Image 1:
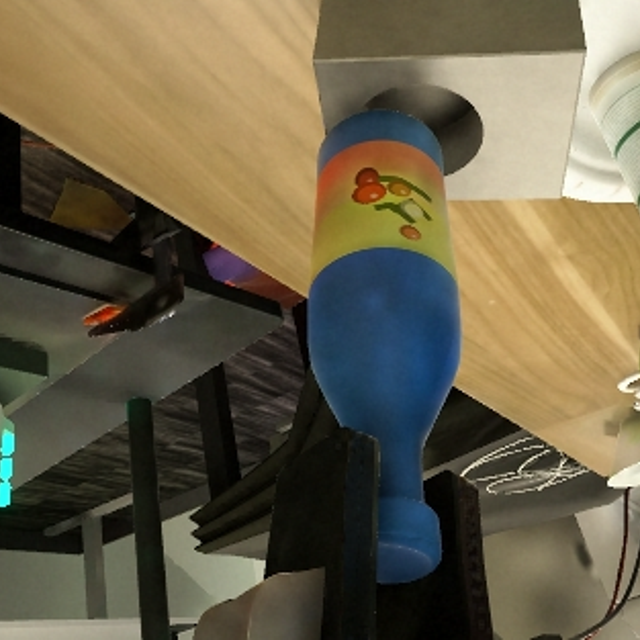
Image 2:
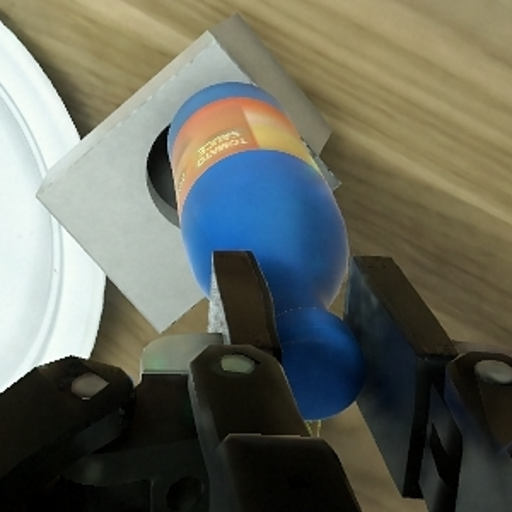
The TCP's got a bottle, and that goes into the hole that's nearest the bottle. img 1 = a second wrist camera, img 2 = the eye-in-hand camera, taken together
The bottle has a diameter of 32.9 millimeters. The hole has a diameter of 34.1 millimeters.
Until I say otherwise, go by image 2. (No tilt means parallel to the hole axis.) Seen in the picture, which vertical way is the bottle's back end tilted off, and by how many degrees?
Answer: Down, 9.7°

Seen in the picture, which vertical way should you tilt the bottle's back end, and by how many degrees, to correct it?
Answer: Up, 9.7°

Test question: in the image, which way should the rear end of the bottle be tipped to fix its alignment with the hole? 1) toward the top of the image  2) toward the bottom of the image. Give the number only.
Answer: 1

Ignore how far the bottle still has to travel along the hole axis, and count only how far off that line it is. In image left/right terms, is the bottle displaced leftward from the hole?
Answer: No

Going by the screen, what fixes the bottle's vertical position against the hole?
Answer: Bring it lower

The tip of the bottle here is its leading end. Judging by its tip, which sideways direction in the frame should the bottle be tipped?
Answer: Right

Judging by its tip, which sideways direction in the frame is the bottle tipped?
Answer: Left

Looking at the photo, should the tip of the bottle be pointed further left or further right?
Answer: It should be pointed further right.
